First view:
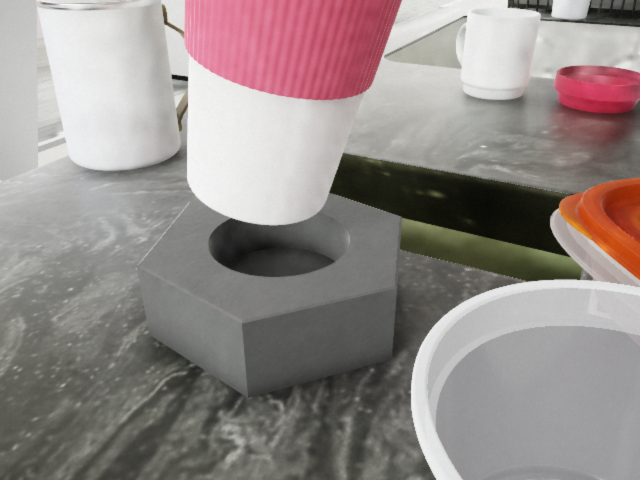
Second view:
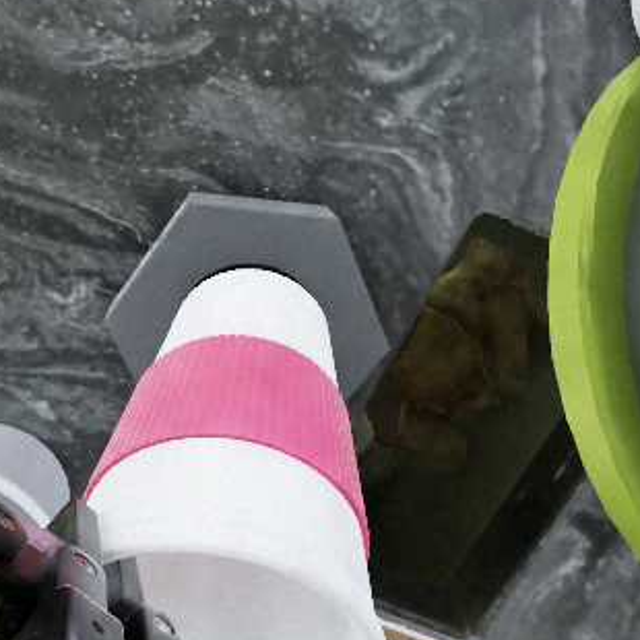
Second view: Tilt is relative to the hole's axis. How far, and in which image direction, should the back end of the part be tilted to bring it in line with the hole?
8° to the right
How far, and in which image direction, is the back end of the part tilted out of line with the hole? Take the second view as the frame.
8° to the left
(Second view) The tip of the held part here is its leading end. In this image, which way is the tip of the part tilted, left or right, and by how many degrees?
Right, 8 degrees
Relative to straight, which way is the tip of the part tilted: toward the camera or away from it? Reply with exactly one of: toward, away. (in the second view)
toward
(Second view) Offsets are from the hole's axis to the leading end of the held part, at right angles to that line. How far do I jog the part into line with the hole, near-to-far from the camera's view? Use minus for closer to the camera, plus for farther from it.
+9 mm
